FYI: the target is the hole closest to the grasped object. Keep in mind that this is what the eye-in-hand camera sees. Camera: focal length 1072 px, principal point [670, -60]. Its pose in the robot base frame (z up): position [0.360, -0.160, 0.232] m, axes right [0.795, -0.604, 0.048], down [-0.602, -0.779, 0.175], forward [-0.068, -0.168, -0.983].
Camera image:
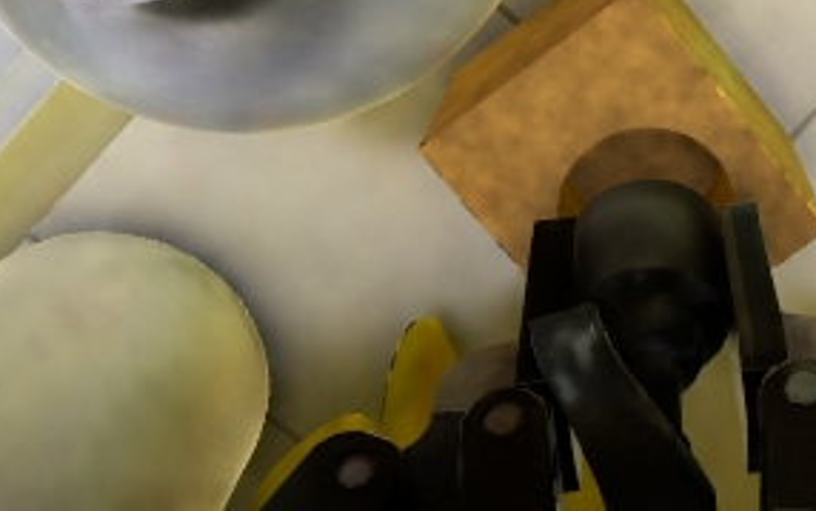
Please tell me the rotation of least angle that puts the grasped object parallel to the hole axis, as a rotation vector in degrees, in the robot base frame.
[-13, 9, 0]
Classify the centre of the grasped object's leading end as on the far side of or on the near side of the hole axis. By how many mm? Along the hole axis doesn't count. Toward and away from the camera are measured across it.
far side, 2 mm
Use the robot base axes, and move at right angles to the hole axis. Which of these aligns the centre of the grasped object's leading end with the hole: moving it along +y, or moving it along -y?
+y
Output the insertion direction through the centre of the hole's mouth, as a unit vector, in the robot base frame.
[0.00, 0.00, -1.00]
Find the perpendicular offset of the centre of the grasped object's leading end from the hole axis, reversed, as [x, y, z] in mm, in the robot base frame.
[1.3, 1.6, 0.0]
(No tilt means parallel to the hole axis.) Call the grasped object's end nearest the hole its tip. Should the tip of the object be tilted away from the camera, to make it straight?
Yes
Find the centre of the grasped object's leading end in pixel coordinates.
[646, 237]
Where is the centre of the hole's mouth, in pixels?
[646, 212]
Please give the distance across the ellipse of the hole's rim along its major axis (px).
178 px
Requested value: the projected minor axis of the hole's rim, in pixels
165 px
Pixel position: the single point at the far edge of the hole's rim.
[651, 294]
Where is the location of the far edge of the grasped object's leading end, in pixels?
[650, 294]
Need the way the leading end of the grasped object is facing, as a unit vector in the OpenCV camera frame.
[-0.06, -0.44, 0.89]
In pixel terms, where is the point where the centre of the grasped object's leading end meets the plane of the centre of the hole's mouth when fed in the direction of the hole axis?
[645, 222]
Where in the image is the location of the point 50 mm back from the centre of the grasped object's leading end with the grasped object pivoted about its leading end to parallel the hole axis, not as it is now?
[656, 408]
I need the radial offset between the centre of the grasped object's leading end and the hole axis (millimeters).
2 mm
